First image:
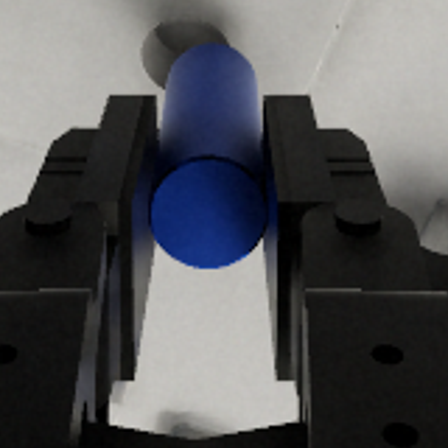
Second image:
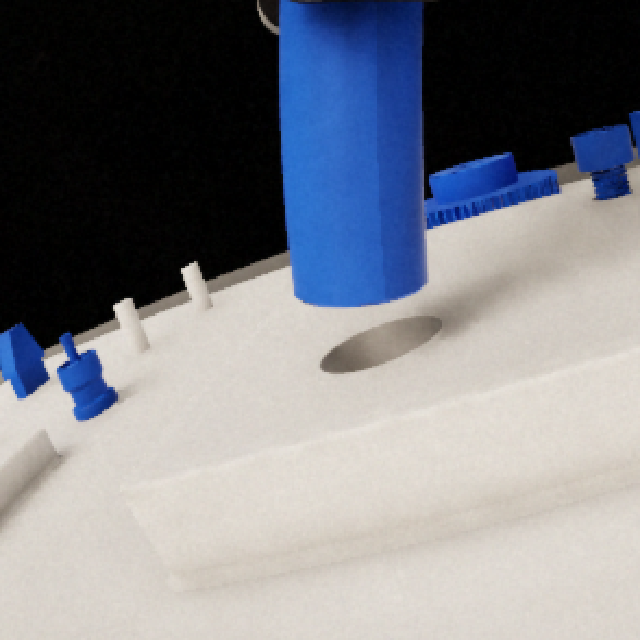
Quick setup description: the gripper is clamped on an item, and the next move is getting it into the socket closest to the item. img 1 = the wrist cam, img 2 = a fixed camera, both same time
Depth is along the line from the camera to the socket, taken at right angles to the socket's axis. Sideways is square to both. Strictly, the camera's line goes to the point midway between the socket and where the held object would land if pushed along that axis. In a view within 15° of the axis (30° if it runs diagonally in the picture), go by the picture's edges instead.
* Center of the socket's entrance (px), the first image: (186, 57)
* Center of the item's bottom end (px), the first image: (212, 86)
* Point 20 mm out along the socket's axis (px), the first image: (173, 120)
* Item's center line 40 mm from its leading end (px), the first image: (209, 184)
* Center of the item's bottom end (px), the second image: (361, 288)
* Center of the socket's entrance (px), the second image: (380, 341)
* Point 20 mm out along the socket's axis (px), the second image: (330, 193)
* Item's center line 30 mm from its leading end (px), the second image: (351, 26)
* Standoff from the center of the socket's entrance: 8.5 mm
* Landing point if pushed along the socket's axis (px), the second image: (384, 354)
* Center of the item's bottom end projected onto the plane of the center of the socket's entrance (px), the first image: (216, 60)
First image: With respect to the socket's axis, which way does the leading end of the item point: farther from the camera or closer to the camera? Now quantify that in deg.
Farther, 13.8°
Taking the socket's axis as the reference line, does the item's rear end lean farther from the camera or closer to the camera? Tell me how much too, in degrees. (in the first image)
Closer, 13.8°
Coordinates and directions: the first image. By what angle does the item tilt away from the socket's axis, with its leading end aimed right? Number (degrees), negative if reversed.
-2.2
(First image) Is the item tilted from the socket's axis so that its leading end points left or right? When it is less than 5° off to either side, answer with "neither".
neither
